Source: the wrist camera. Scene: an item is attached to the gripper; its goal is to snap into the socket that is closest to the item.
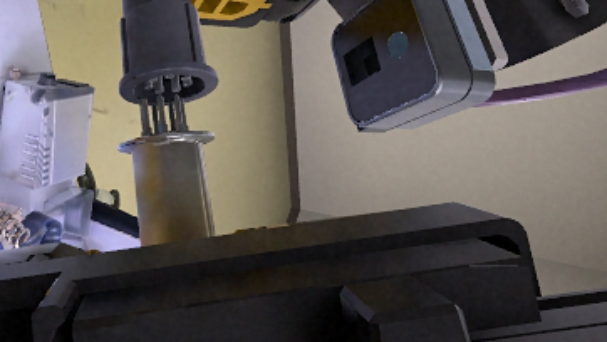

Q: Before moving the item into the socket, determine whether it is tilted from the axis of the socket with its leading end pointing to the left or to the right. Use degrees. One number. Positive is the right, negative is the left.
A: -1.2

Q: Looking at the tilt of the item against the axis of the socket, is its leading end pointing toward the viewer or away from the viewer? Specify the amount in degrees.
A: 6.1° toward

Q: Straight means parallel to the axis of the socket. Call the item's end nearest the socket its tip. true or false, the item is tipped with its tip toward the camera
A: true

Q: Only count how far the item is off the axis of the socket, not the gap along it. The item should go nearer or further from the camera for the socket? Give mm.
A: Nearer, 3.6 mm.

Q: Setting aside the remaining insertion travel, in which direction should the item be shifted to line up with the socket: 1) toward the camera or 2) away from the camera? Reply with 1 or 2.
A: 1

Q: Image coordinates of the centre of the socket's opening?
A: [169, 89]

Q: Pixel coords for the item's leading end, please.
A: [160, 99]

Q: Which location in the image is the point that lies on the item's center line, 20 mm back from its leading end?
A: [169, 166]

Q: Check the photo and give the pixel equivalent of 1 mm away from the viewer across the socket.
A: 1.2

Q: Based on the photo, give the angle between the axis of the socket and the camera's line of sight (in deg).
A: 69.1

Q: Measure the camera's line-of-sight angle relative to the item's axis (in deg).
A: 76.4

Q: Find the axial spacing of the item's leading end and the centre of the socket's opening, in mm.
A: 1.7

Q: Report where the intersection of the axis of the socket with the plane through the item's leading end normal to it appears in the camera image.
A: [169, 94]

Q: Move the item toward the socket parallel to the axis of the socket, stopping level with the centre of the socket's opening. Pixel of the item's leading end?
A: [160, 94]
